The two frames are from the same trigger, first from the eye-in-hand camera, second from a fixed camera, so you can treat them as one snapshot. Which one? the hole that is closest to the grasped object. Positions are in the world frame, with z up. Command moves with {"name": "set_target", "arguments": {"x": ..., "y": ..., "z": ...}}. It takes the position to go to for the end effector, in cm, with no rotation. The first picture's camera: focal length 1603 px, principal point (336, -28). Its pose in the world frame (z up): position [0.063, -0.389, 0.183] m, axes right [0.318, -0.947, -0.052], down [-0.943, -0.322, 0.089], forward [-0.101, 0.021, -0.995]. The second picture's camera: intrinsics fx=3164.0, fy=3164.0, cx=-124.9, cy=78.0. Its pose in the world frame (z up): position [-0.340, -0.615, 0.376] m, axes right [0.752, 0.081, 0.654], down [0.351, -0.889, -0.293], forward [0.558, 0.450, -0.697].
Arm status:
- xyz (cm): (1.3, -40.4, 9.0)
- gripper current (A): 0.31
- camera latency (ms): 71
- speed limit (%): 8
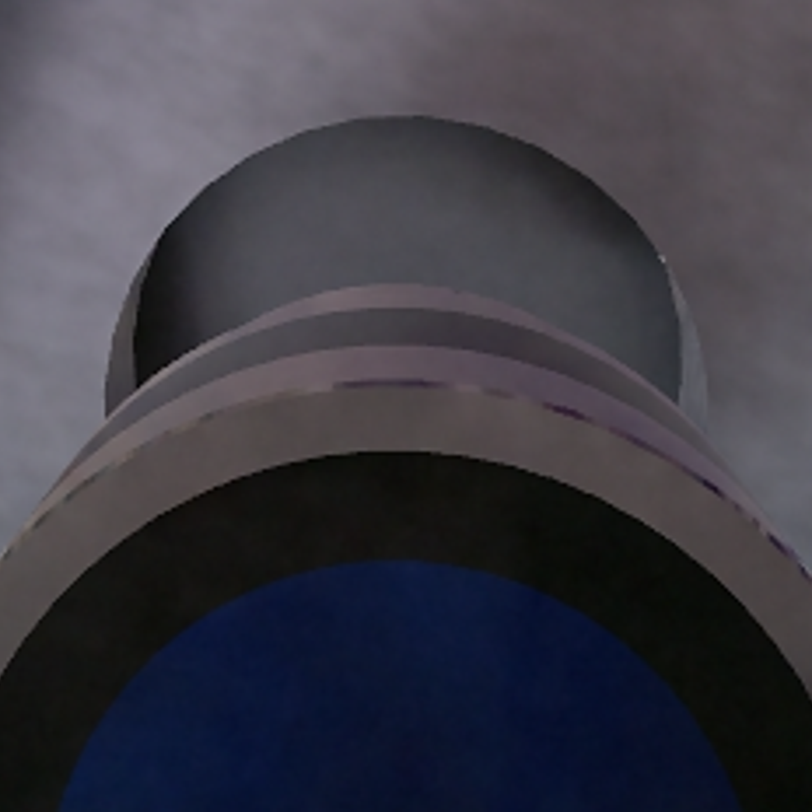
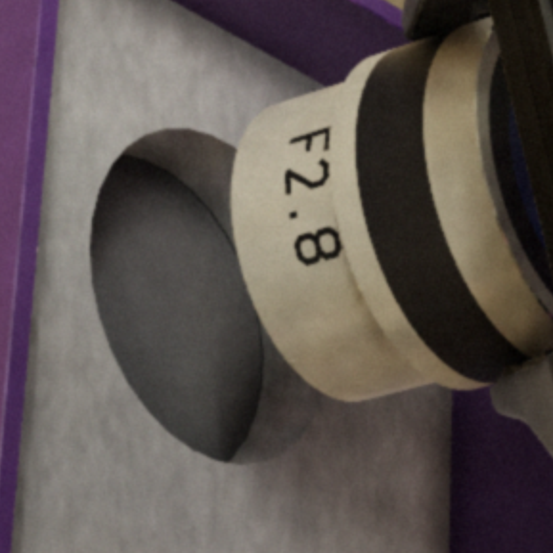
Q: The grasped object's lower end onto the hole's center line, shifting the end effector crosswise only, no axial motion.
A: {"name": "set_target", "arguments": {"x": 1.7, "y": -40.3, "z": 9.0}}
